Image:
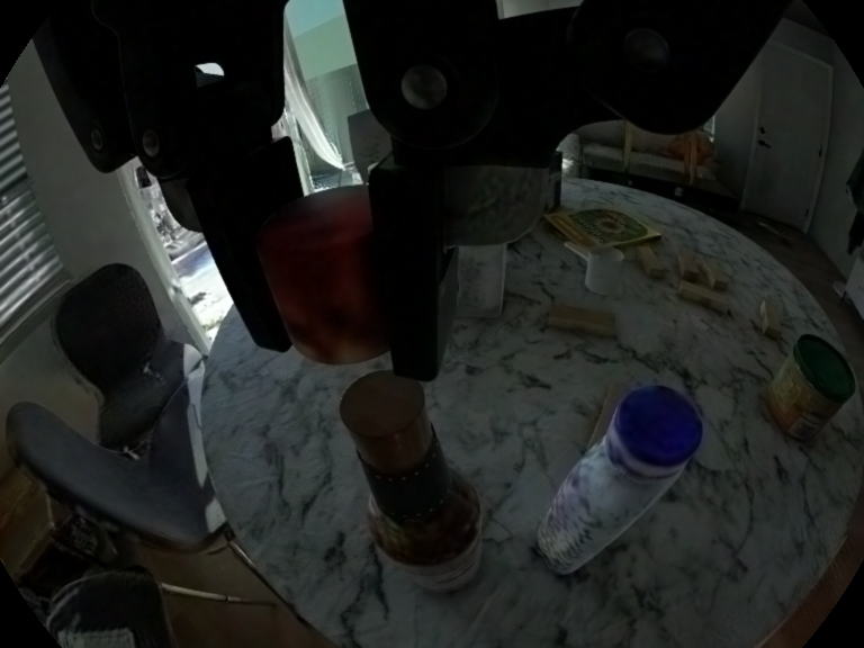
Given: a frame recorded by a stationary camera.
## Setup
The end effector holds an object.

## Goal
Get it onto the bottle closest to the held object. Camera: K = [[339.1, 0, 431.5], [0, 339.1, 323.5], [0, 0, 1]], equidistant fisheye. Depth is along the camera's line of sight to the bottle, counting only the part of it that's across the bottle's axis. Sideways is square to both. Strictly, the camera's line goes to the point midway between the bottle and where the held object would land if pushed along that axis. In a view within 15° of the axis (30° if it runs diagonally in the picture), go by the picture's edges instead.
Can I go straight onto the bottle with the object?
Not yet. Tilt the object's rear end 7 deg further from the camera, pivoting on its bottom. Then push it straight on.
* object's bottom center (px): (353, 312)
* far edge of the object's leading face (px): (342, 277)
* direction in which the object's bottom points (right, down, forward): [0.05, 0.72, 0.69]
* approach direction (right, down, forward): [0.11, 0.78, 0.61]
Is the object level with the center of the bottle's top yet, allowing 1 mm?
no
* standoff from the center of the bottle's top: 26 mm
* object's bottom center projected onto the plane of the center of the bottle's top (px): (382, 401)
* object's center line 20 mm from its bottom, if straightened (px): (324, 213)
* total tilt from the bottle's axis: 7 deg
